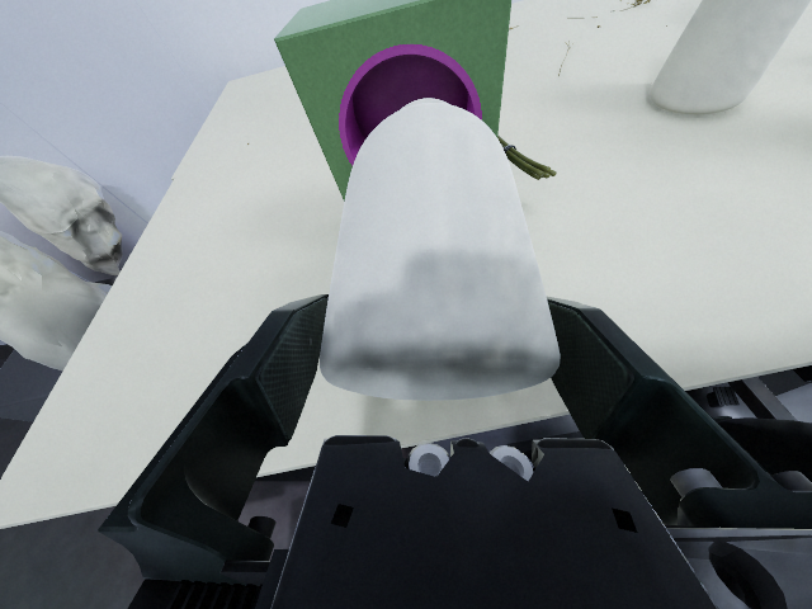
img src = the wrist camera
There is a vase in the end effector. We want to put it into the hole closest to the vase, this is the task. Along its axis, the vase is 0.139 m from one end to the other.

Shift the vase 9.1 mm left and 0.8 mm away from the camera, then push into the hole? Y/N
No. Tilt the vase's rear end 5° toward the camera, pivoting on its leading end. Then make that move, and push it straight in.
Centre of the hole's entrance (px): (410, 137)
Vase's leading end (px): (425, 142)
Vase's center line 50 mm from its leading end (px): (428, 202)
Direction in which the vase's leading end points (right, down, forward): [0.01, -0.88, 0.47]
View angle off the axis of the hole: 25°
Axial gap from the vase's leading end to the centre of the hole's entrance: 9.2 mm
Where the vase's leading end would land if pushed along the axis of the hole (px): (425, 134)
